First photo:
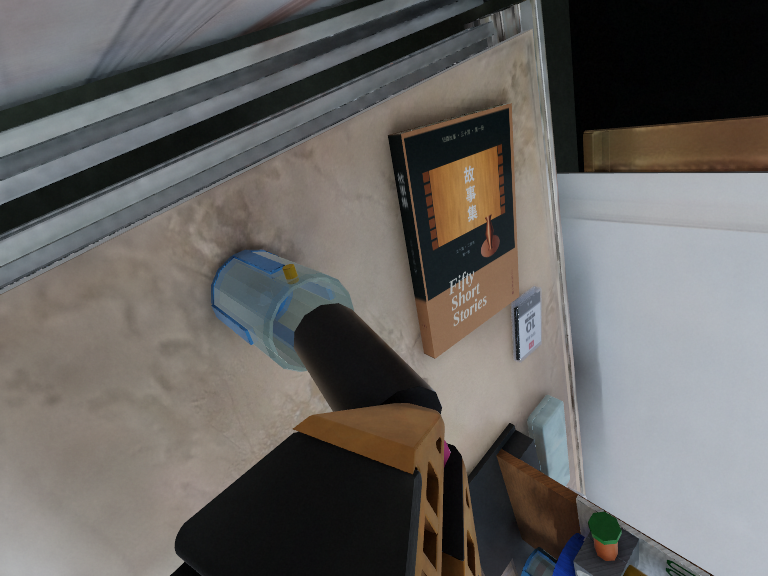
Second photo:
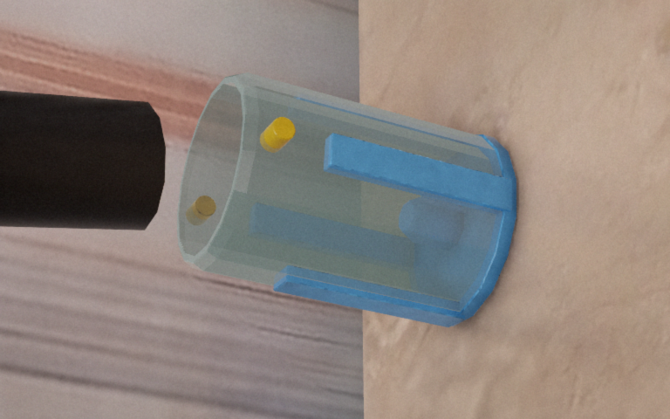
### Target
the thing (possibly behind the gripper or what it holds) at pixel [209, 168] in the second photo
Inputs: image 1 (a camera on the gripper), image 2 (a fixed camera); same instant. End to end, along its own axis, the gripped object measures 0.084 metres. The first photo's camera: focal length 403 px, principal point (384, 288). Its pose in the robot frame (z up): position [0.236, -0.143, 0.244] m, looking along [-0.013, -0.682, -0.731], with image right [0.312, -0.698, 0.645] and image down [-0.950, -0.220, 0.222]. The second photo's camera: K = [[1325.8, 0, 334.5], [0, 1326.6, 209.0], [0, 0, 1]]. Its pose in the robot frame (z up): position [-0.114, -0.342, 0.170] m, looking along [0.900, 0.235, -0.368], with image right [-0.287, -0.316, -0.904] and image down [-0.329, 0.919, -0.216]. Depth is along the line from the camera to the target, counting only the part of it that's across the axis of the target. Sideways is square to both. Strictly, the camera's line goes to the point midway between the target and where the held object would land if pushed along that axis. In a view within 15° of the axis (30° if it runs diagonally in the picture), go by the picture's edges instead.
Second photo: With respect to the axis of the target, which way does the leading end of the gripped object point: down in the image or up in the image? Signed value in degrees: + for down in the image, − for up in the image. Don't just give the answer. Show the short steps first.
Leading end at (141, 166)
30 mm back along its center line: (24, 160)
If it were straight, that would be at (23, 138)
The difference has a component of 21.0 px down in the image
At about 4.13 px/mm, that's 21.0 / 4.13 = 5.1 mm
Its rear end leans asin(5.1 / 30) = 10° that way, so its leading end points up in the image
Answer: -10

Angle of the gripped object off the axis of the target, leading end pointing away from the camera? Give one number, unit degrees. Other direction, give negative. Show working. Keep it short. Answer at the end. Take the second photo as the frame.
If it were straight, the gripped object would be seen about 77° from end-on
It's seen about 68° from end-on
Its rear end leans 77 - 68 = 9° towards the camera, so its leading end points away from the camera
Answer: 9
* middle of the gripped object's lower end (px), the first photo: (327, 334)
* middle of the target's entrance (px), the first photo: (314, 324)
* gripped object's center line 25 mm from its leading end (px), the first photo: (349, 362)
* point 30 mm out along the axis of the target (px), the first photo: (349, 344)
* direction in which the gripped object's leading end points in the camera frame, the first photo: [-0.48, -0.37, 0.80]
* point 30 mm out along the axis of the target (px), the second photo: (95, 141)
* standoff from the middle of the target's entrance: 17.3 mm
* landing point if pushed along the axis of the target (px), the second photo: (205, 182)
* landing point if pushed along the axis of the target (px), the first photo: (308, 324)

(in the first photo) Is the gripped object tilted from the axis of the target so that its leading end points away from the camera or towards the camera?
away
